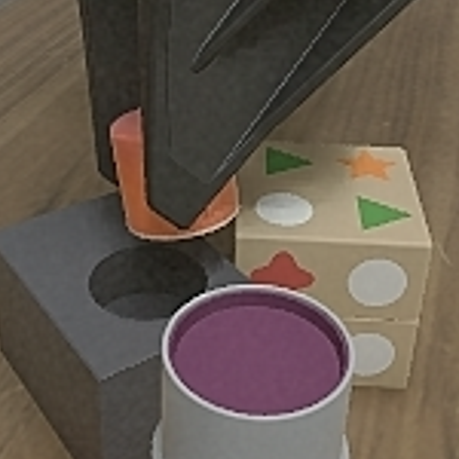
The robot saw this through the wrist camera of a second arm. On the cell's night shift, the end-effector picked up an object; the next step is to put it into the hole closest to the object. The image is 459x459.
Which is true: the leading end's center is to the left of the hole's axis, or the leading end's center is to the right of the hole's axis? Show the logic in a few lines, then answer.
Leading end at [183, 214], hole at [148, 280]
Gap along the axis ≈ 14.4 mm
Pushed straight in, it lands at [182, 262]
Its miss has a component of 34.3 px right
Scale that way ≈ 4.07 px/mm
Offset = 34.3 / 4.07 = 8.4 mm
=> Right
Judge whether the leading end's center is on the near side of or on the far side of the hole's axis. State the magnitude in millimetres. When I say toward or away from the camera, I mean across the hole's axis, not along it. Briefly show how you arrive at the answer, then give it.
Leading end at [183, 214], hole at [148, 280]
Gap along the axis ≈ 14.4 mm
Pushed straight in, it lands at [182, 262]
Its miss has a component of 17.7 px to the far side
Scale that way ≈ 2.52 px/mm
Offset = 17.7 / 2.52 = 7.0 mm
=> 7.0 mm to the far side
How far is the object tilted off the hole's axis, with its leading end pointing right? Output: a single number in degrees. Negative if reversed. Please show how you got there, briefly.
Leading end at [183, 214]
10 mm back along its center line: [176, 176]
If it were straight, that would be at [184, 179]
The difference has a component of 7.2 px left
At about 4.21 px/mm, that's 7.2 / 4.21 = 1.7 mm
Its top leans asin(1.7 / 10) = 10° that way, so its leading end points right
=> 10
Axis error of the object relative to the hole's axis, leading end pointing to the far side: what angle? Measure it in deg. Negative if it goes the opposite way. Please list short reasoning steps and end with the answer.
If it were straight, the object would be seen about 56° from end-on
It's seen about 67° from end-on
Its top leans 67 - 56 = 11° to the far side, so its leading end points to the near side
=> -11
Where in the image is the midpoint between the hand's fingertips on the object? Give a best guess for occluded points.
[140, 201]
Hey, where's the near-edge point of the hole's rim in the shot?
[147, 320]
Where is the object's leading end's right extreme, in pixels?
[239, 205]
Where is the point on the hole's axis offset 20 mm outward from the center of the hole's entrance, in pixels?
[147, 212]
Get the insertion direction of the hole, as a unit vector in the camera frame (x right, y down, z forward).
[-0.04, 0.88, 0.48]
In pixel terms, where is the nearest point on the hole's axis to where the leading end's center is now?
[147, 231]
